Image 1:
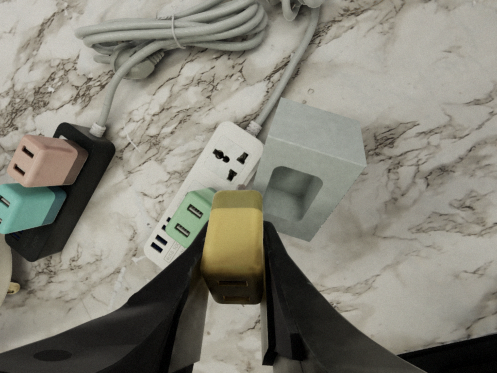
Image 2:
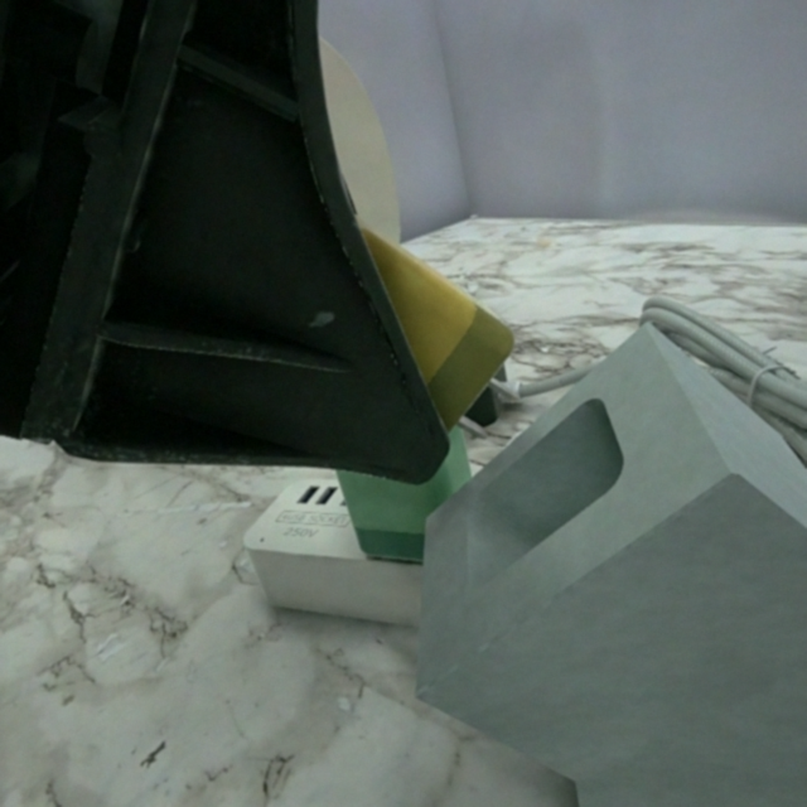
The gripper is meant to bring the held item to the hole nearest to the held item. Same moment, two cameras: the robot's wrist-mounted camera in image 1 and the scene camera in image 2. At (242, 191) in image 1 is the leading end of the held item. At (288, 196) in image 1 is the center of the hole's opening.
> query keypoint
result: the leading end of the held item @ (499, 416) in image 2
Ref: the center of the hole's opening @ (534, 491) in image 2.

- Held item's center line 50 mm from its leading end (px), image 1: (236, 266)
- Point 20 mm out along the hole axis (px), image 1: (284, 221)
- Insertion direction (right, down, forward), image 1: [0.24, -0.68, 0.69]
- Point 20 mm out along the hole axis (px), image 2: (465, 443)
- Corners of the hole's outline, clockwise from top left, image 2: (466, 503), (598, 388), (630, 474), (468, 597)
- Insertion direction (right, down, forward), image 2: [0.79, 0.54, 0.28]
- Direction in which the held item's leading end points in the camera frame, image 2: [0.78, 0.43, 0.45]
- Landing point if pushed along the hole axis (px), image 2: (513, 426)
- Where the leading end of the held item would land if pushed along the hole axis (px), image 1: (244, 186)
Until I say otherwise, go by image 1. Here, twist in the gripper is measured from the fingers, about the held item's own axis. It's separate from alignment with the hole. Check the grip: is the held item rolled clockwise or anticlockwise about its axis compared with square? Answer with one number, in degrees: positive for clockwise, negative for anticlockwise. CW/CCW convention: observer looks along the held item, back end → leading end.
-6
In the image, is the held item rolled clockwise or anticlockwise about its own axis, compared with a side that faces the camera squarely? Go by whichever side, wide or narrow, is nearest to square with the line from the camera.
Anticlockwise
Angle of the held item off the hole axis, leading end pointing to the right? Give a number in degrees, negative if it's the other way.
-12
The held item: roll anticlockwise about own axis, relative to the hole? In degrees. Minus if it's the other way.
14
